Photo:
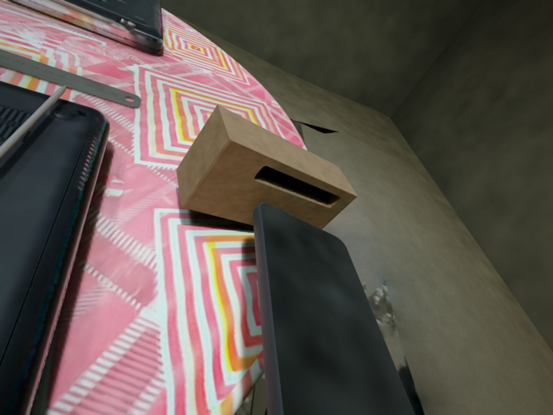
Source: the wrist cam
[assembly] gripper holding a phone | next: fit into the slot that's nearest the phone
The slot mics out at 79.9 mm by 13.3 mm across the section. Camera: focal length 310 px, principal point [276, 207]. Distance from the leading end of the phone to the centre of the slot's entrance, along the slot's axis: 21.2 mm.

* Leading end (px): [300, 223]
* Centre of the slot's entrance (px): [301, 189]
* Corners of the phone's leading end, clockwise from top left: [262, 199], [339, 237], [332, 244], [256, 208]
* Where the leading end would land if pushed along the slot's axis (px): [290, 202]
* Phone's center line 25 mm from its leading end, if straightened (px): [313, 253]
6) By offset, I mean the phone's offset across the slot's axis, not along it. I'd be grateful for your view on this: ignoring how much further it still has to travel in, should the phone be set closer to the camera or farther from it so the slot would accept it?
closer
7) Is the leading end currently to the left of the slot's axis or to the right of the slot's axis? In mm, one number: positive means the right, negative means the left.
-11
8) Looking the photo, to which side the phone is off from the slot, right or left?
Left
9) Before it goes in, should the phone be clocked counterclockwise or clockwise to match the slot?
clockwise
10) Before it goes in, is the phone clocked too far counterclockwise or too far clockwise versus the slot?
counterclockwise
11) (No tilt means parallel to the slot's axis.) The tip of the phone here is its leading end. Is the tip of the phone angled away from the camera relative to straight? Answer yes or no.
yes
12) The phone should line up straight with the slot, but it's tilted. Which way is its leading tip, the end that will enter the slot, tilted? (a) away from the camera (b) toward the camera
a
